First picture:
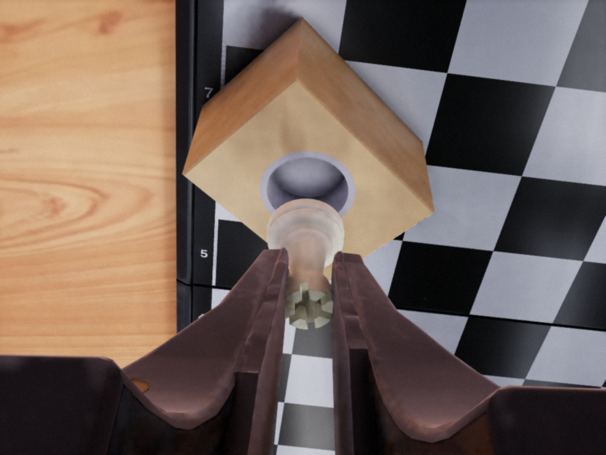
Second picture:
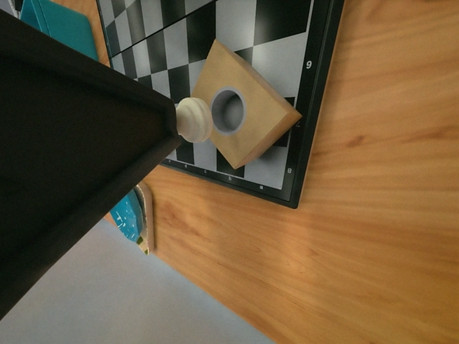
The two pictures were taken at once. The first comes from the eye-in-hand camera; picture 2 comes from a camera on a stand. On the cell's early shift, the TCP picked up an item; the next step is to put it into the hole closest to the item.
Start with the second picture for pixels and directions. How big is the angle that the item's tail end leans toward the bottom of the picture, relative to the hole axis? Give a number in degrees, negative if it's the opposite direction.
3
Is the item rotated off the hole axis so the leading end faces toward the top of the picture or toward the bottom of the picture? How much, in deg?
up, 3°
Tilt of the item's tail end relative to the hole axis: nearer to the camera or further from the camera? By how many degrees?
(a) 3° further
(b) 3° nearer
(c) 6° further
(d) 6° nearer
a
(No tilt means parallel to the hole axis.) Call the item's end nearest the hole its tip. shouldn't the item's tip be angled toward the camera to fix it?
no
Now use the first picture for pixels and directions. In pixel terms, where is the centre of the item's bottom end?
(305, 229)
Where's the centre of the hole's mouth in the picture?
(307, 191)
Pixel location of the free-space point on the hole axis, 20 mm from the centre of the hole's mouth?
(304, 240)
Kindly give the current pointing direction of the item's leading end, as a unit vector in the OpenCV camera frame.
[-0.02, -0.60, 0.80]
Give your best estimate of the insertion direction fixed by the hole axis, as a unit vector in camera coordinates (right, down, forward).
[0.04, -0.63, 0.78]
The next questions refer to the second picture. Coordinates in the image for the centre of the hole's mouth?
(226, 112)
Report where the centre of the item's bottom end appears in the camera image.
(198, 120)
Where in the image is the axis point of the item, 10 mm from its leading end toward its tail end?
(178, 122)
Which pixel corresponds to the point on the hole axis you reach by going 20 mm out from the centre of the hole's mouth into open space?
(199, 109)
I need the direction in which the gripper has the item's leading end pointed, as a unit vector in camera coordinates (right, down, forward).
[0.60, -0.31, 0.74]
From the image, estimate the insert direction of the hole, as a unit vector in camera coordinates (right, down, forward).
[0.56, -0.27, 0.78]
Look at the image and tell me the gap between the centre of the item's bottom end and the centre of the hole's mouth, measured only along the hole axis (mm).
21.5 mm
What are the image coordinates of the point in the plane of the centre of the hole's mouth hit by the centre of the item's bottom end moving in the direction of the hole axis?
(226, 121)
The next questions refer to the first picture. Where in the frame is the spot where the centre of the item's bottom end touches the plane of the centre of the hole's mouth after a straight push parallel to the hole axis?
(308, 176)
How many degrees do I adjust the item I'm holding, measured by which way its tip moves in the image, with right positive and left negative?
3°
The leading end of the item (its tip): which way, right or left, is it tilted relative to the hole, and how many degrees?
Left, 3°
